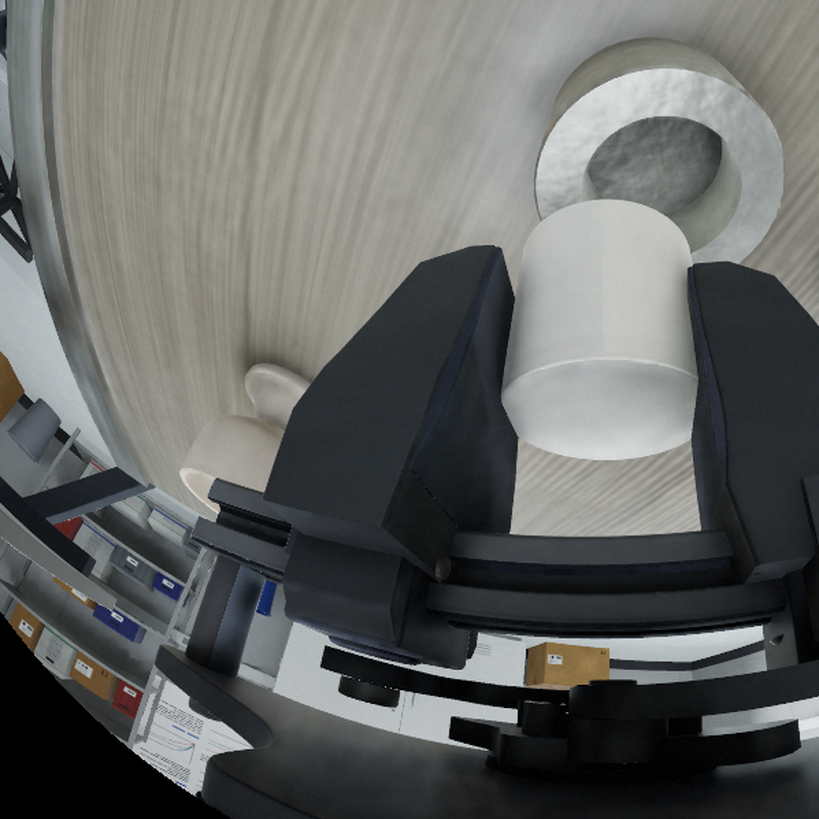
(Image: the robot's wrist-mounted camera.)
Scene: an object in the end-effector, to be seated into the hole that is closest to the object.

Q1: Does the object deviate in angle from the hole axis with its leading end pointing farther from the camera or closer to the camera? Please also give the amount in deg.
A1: 9° closer

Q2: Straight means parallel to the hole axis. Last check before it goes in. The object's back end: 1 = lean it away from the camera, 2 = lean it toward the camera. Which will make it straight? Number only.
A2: 2

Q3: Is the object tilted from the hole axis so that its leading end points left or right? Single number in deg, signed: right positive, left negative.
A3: 1

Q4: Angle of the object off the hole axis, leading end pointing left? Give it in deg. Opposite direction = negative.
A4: -1

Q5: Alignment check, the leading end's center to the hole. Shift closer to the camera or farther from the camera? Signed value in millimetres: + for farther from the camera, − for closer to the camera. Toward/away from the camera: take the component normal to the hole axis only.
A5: -6
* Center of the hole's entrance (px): [662, 193]
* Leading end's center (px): [606, 265]
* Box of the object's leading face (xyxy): [522, 198, 690, 317]
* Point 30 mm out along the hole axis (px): [684, 295]
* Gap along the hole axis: 12 mm
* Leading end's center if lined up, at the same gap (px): [670, 228]
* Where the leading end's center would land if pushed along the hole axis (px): [606, 227]
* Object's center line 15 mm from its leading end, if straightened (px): [606, 323]
